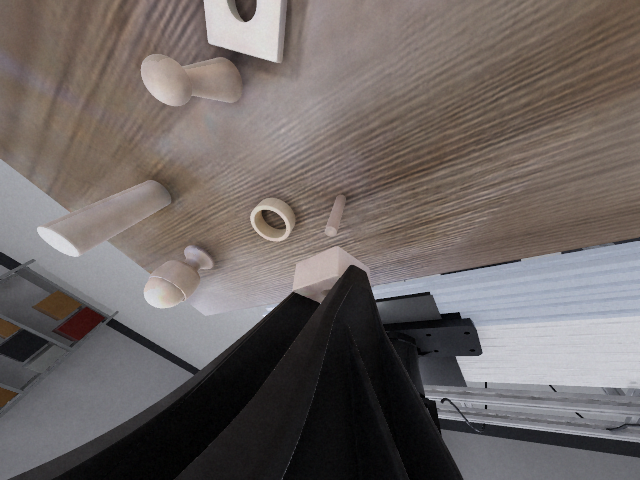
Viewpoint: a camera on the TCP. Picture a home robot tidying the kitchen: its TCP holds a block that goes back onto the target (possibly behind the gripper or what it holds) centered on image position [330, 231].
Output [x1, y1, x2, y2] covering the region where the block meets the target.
[280, 210, 380, 310]
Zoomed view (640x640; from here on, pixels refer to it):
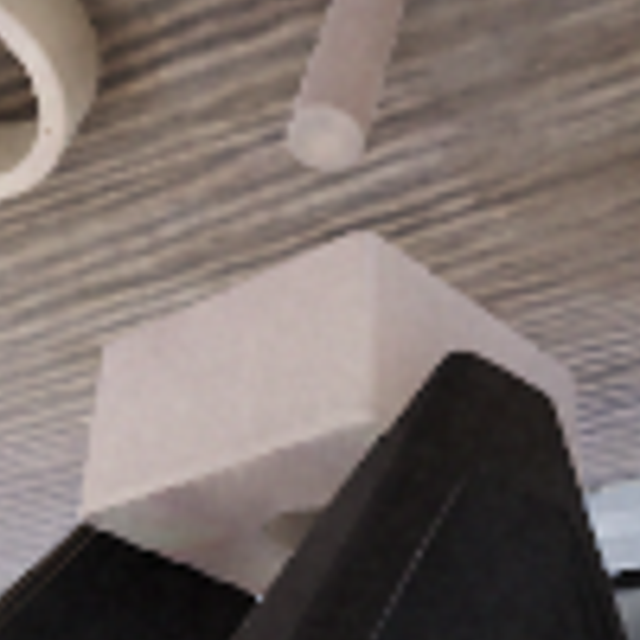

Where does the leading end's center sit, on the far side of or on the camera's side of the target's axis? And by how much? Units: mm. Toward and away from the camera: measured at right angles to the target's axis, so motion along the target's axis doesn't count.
Camera's side, 1.8 mm

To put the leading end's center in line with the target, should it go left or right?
Left

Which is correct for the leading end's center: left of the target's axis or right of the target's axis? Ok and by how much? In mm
Right, 6.8 mm

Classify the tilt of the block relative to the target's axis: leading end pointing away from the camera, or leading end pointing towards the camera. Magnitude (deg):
Towards, 14°

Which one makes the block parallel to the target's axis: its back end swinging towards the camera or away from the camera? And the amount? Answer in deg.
Towards, 14°

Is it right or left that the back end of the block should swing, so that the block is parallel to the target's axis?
Left

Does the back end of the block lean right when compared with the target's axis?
Yes
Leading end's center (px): [336, 361]
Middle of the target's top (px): [324, 140]
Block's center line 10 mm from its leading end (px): [333, 470]
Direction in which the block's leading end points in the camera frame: [0.06, -0.81, 0.59]
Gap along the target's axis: 32.1 mm
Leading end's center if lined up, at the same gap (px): [257, 353]
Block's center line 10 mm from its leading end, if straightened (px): [314, 449]
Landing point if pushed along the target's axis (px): [390, 144]
